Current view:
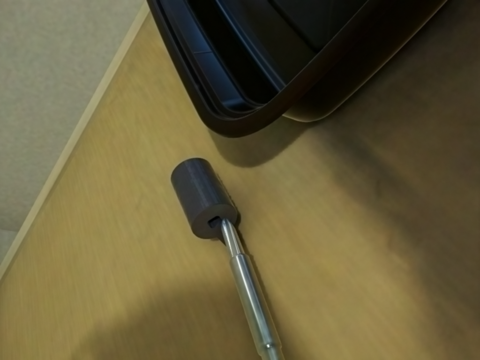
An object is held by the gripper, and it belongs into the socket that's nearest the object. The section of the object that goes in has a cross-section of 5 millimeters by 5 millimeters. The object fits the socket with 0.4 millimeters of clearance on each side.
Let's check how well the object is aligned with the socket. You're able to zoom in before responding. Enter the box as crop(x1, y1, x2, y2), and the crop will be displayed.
crop(190, 190, 290, 290)
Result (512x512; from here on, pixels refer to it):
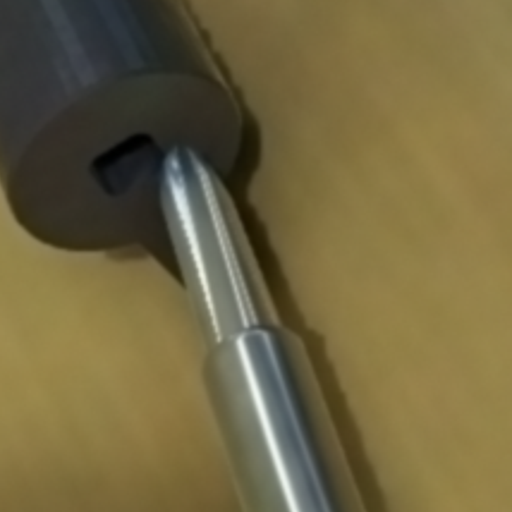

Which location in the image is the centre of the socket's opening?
(128, 164)

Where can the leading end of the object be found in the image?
(177, 146)

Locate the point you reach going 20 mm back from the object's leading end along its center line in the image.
(245, 341)

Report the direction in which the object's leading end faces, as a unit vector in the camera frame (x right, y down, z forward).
[-0.27, -0.65, 0.71]

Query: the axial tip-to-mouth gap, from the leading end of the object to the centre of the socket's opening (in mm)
2.6

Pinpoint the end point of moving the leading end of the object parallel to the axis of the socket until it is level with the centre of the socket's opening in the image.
(166, 124)

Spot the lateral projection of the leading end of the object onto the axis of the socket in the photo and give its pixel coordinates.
(139, 187)

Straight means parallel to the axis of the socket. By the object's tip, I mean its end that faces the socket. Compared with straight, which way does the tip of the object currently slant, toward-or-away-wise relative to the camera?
Away from the camera

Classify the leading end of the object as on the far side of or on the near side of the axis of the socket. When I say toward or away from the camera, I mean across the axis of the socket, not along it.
Near side
